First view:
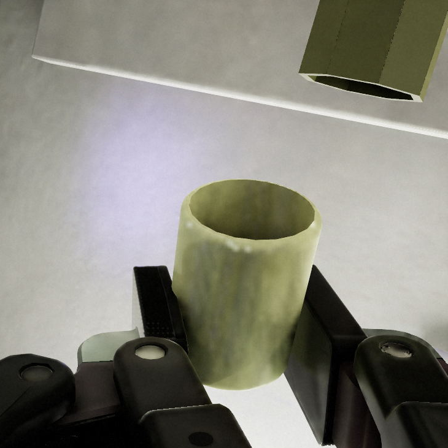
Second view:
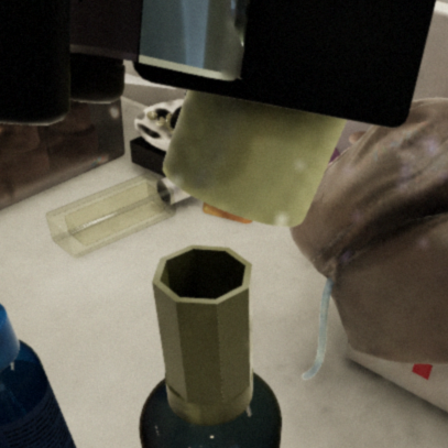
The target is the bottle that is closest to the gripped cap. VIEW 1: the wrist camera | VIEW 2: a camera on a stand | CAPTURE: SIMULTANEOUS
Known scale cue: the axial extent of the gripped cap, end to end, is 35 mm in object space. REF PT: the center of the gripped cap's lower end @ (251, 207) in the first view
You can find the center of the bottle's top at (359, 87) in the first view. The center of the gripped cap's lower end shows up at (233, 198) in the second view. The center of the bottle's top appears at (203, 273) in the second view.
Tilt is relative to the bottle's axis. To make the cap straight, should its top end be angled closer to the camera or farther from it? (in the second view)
It should be angled closer to the camera.
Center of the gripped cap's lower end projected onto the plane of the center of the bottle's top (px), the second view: (236, 302)
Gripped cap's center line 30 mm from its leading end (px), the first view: (232, 337)
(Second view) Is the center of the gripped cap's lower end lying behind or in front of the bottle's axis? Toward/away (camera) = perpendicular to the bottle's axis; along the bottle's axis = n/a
In front
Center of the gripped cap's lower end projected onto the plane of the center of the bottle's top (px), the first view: (290, 74)
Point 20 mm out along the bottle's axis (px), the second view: (197, 188)
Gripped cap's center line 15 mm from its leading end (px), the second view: (263, 114)
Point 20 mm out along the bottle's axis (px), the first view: (323, 204)
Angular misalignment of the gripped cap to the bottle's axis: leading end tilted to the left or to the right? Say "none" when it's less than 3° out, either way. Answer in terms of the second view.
Left
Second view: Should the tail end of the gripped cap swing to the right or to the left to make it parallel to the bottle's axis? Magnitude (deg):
Left, 21°
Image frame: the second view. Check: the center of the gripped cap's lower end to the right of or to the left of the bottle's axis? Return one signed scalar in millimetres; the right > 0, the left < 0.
+6
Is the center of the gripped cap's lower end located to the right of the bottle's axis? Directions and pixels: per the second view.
Yes
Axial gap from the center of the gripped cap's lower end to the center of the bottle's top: 24 mm
